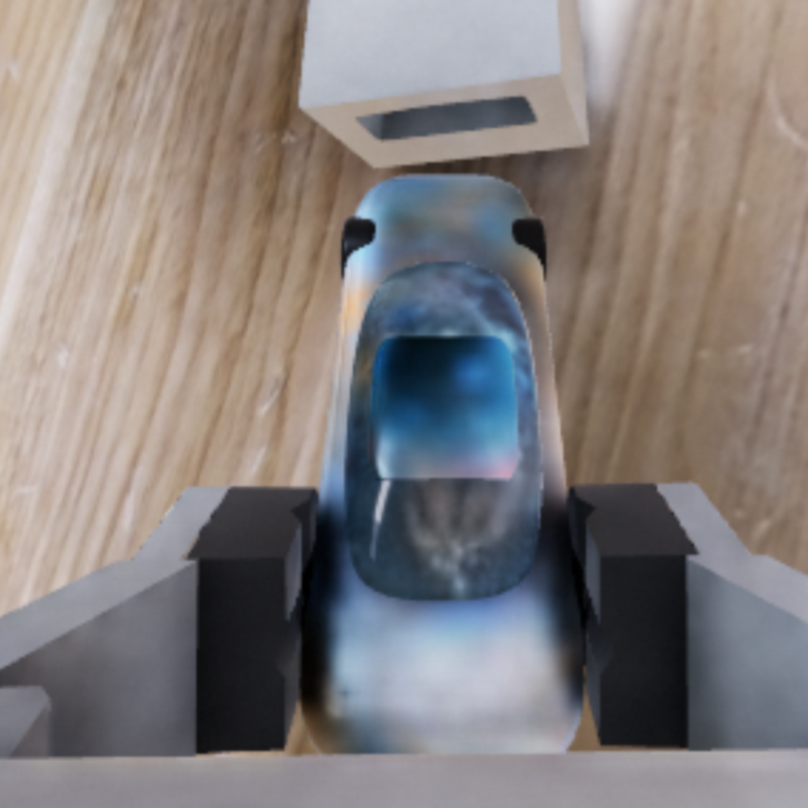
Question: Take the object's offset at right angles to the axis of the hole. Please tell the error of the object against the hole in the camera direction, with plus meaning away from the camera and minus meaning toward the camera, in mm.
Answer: -4 mm
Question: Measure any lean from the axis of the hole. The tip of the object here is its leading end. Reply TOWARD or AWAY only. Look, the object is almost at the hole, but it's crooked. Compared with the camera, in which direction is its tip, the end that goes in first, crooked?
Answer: AWAY
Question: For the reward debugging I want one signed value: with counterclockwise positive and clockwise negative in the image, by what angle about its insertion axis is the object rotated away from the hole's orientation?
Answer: -18°
